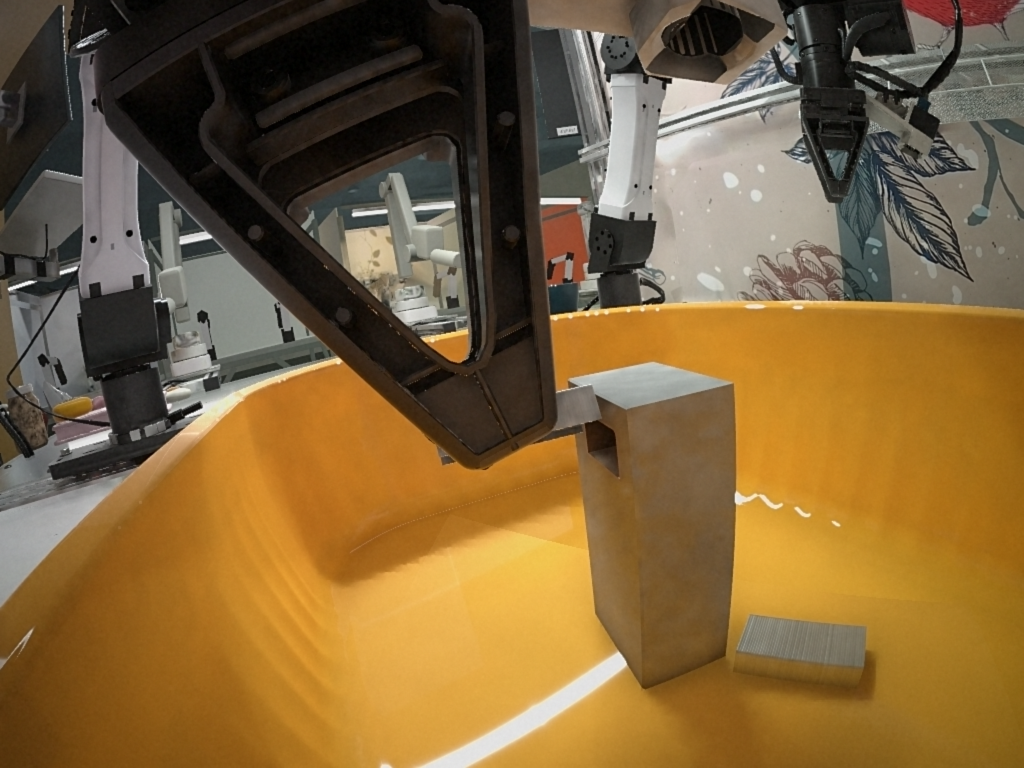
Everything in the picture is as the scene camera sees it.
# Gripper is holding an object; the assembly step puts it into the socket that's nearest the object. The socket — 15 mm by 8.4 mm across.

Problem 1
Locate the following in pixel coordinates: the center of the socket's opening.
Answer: (600,443)

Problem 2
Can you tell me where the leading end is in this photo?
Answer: (587,409)

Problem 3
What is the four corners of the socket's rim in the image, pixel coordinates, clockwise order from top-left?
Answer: (583,411), (615,431), (619,479), (588,452)

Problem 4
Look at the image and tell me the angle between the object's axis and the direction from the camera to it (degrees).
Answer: 73

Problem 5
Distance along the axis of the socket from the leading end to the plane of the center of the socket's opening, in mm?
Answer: 1.2 mm

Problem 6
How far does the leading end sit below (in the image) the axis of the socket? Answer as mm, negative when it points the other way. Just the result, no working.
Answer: -6.3

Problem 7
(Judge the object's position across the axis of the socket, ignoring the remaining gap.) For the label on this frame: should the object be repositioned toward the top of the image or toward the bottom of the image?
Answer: Bottom

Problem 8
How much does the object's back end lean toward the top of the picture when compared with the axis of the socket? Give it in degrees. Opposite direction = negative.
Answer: -1

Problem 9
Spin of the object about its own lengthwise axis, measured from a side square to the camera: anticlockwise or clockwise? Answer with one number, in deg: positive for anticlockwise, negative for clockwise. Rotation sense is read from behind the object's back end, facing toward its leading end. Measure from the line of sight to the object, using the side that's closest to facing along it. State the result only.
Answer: 9

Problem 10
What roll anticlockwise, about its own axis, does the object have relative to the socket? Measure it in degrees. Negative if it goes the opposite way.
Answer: 25
